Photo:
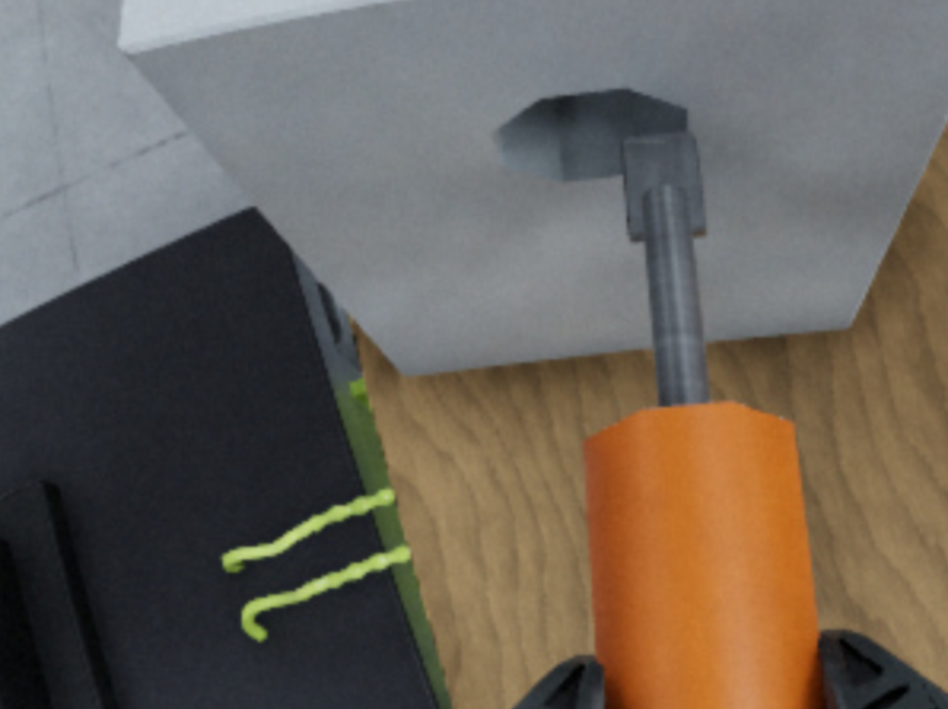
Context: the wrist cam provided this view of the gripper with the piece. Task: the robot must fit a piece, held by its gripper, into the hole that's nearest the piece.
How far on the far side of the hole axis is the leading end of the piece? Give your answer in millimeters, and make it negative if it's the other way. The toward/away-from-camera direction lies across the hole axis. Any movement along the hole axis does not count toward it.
-2.3
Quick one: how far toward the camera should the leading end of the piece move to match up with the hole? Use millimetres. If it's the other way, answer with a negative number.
-2.3
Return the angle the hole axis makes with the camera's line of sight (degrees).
63°
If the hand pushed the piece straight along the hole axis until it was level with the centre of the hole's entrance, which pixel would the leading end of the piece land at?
(655, 122)
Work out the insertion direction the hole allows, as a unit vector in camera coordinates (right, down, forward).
[-0.10, -0.99, 0.14]
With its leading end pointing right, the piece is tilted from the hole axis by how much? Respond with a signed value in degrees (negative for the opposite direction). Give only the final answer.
1
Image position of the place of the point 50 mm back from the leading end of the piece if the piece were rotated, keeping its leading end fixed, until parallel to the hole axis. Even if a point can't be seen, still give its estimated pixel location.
(713, 605)
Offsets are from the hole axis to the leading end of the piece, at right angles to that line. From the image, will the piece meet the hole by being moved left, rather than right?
Yes
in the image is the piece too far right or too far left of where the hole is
too far right
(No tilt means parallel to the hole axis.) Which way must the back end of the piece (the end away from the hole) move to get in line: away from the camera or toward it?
Away from the camera
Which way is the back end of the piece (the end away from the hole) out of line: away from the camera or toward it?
Toward it
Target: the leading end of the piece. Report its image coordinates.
(657, 136)
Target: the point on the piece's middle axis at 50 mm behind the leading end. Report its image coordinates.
(702, 590)
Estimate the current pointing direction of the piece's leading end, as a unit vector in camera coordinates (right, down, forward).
[-0.07, -0.94, 0.32]
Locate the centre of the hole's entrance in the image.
(592, 138)
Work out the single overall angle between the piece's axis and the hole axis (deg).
11°
